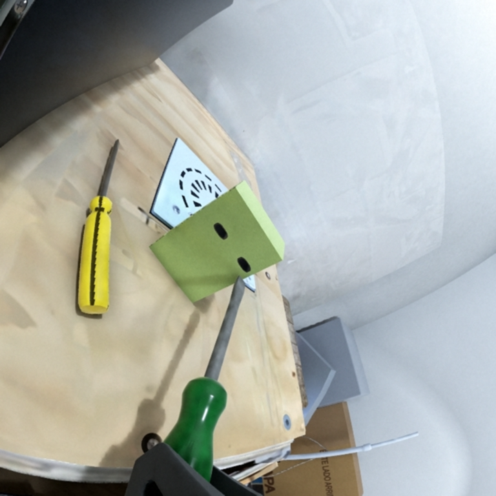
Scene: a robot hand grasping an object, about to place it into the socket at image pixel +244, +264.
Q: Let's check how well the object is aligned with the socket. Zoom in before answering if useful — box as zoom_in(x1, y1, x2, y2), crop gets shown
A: zoom_in(190, 220, 290, 320)
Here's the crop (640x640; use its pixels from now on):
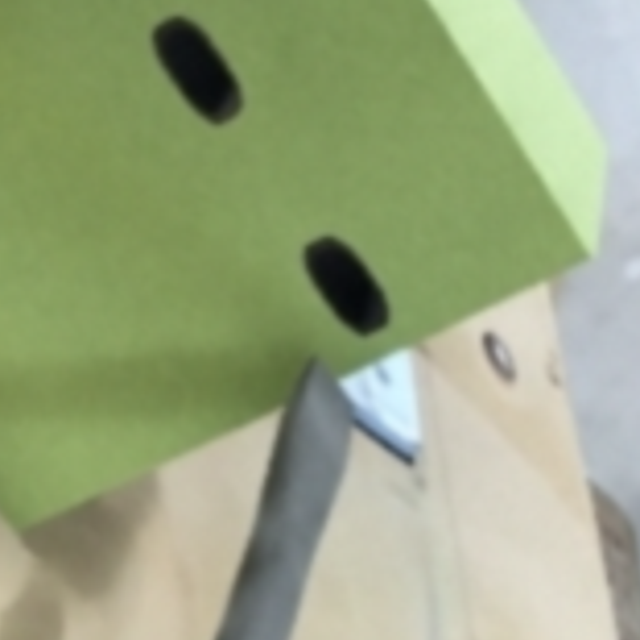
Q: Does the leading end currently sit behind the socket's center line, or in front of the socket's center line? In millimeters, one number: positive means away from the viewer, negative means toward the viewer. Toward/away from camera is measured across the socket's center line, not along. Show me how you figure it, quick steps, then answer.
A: Leading end at (333, 381), socket at (347, 286)
Gap along the axis ≈ 2.3 mm
Pushed straight in, it lands at (337, 370)
Its miss has a component of 81.5 px away from the viewer
Scale that way ≈ 8.43 px/mm
Offset = 81.5 / 8.43 = 9.7 mm
=> 9.7
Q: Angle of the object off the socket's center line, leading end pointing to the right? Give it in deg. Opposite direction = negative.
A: -2
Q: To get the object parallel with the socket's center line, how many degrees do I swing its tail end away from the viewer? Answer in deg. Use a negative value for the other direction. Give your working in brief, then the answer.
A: If it were straight, the object would be seen about 34° from end-on
It's seen about 37° from end-on
Its tail end leans 37 - 34 = 3° away from the viewer, so its leading end points toward the viewer
=> -3
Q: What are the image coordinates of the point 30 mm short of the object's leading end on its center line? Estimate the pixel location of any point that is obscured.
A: (270, 582)
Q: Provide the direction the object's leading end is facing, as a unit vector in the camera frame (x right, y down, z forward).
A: [0.16, -0.47, 0.87]
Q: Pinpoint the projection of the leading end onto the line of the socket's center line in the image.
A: (342, 297)
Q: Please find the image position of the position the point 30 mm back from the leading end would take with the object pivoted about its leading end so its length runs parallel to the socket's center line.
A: (264, 563)
